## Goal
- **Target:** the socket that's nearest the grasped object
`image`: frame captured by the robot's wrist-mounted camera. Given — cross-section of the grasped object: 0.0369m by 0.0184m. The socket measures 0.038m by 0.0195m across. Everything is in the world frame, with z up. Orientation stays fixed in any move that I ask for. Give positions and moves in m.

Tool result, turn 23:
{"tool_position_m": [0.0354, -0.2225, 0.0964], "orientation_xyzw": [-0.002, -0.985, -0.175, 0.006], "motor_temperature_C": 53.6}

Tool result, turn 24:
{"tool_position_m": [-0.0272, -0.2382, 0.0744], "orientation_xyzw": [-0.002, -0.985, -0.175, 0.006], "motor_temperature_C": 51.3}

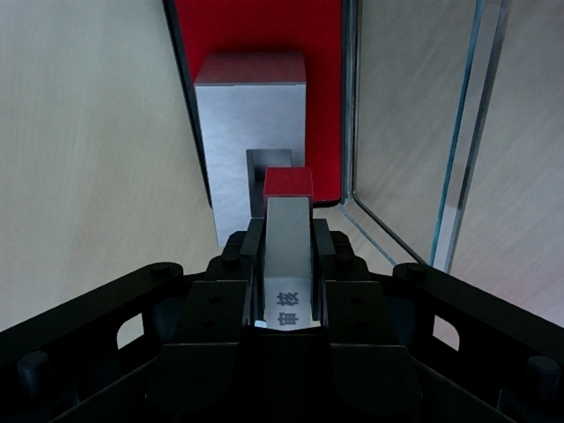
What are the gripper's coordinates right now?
[-0.0272, -0.2382, 0.0744]

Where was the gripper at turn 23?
[0.0354, -0.2225, 0.0964]

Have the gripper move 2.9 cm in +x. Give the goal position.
[0.0018, -0.2382, 0.0744]
